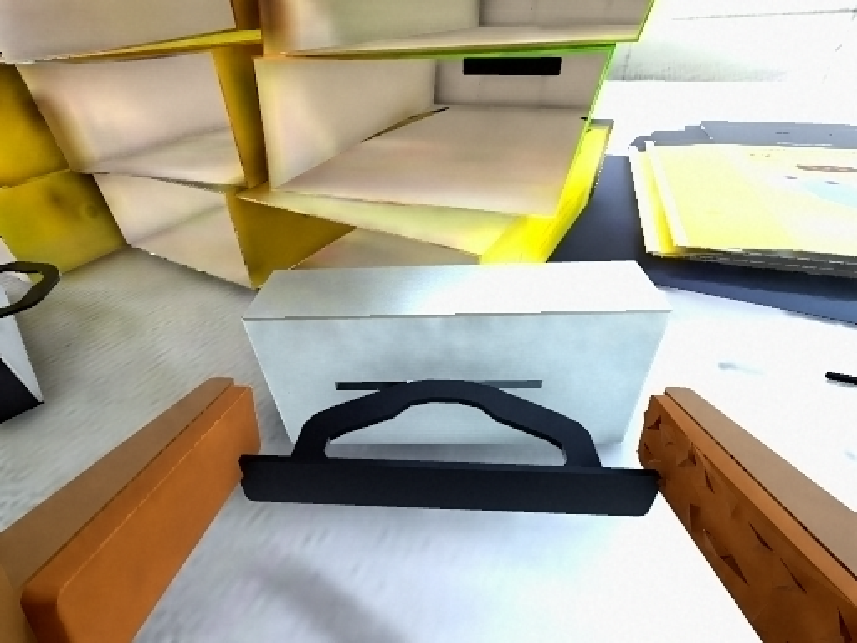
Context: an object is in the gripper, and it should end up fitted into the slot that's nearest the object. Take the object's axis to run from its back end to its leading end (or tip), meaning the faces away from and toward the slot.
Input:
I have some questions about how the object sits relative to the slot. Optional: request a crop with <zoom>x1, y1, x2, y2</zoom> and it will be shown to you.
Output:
<zoom>190, 140, 600, 550</zoom>
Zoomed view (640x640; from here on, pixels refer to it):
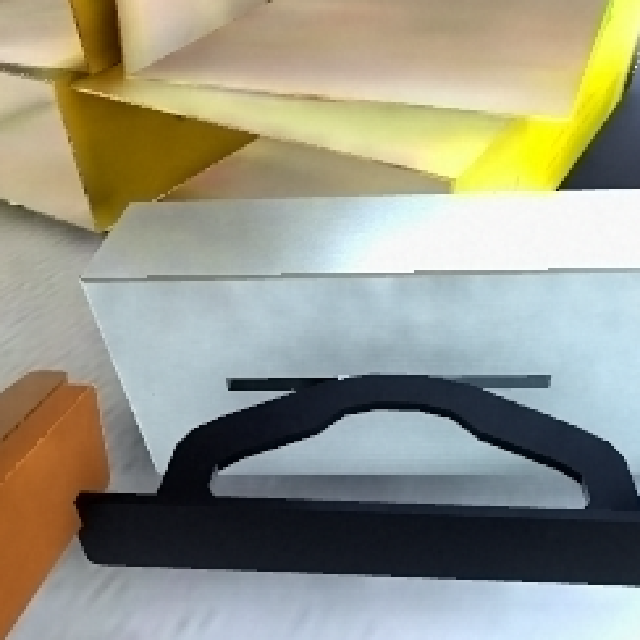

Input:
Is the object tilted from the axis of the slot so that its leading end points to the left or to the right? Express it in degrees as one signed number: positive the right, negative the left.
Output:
1

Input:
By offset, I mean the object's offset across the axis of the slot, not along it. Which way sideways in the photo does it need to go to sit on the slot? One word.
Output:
left

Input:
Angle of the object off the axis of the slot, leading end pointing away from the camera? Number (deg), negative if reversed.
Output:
5

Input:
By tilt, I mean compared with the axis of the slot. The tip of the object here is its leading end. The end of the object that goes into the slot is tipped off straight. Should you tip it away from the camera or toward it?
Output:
toward

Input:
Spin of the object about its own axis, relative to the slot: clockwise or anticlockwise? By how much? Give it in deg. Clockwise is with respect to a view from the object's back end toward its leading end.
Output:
Clockwise, 2°

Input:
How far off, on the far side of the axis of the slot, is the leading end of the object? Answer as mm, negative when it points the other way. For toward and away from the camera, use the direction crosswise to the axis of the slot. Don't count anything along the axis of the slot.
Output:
-14.1

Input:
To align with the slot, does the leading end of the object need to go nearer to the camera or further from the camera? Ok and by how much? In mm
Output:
Further, 14.1 mm

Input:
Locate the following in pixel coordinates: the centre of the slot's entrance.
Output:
(386, 383)

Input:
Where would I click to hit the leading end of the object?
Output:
(398, 378)

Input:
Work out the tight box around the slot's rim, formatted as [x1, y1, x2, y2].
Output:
[225, 375, 551, 391]

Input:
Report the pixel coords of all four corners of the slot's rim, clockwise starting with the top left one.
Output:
(225, 378), (551, 375), (549, 388), (228, 391)

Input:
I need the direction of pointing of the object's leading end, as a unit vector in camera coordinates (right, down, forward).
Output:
[0.05, -0.53, 0.85]

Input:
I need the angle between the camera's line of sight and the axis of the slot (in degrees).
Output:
46°

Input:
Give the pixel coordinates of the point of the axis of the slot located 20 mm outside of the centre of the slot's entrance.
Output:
(383, 491)

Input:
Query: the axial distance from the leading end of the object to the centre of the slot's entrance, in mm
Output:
12.8 mm

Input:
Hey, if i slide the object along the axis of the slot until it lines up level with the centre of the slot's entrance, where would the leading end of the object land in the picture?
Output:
(398, 315)

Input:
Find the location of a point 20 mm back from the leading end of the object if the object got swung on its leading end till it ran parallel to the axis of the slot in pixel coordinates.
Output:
(398, 516)

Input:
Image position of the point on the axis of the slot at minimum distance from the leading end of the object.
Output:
(384, 448)
